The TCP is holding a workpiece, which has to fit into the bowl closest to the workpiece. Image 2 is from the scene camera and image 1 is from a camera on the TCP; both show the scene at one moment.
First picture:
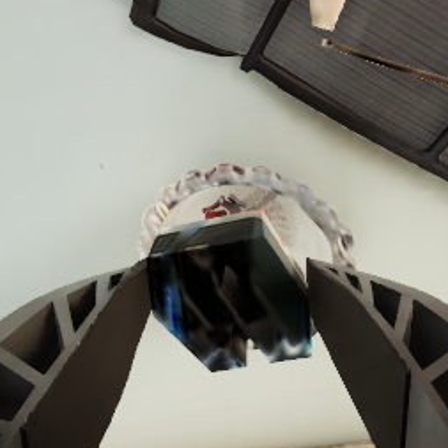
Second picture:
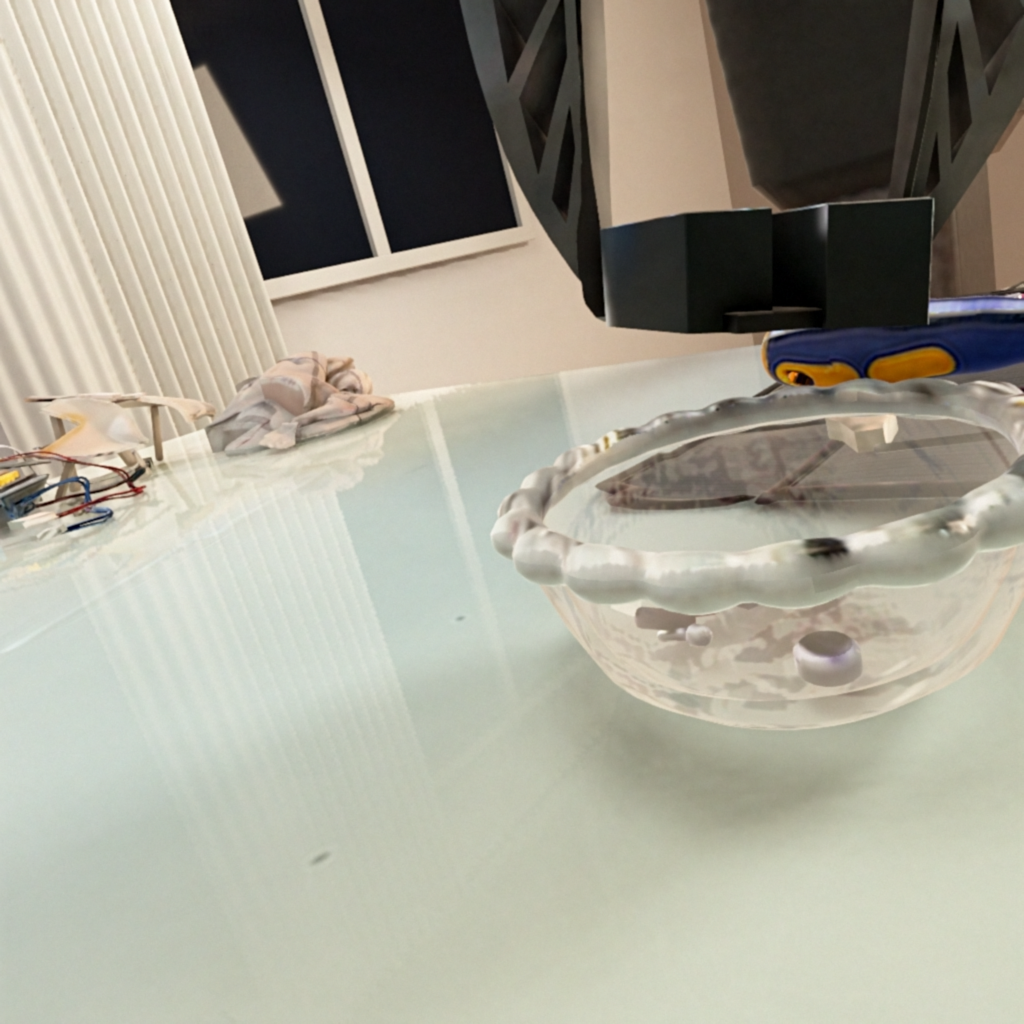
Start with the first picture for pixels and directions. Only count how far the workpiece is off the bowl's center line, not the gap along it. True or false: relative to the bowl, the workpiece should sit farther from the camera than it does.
True
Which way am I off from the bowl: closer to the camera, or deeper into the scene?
Closer to the camera.
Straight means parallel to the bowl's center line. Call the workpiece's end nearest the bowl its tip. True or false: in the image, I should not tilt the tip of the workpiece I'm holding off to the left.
True
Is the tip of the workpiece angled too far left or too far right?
Too far left
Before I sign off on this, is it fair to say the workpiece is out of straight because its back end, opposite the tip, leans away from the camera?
No
